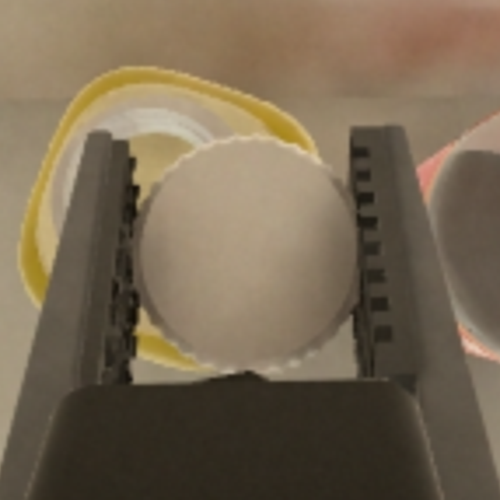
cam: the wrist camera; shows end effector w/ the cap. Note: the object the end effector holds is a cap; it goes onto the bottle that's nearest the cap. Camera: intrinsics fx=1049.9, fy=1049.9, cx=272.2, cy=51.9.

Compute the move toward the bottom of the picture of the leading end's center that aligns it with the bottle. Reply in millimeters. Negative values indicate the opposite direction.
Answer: -11.1

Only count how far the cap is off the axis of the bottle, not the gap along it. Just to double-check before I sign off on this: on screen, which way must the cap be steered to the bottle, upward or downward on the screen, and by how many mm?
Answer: Upward, 11.1 mm

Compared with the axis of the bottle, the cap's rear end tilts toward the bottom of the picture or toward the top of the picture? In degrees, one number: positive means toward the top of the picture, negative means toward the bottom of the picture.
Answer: +5

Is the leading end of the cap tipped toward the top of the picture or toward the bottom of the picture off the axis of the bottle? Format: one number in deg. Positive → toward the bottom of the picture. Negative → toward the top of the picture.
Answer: +5
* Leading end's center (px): [249, 262]
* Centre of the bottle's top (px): [147, 189]
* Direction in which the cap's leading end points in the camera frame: [-0.01, 0.31, 0.95]
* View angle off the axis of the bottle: 8°
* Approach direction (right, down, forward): [-0.02, 0.22, 0.98]
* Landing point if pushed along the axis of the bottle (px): [249, 264]
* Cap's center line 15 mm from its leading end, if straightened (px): [249, 259]
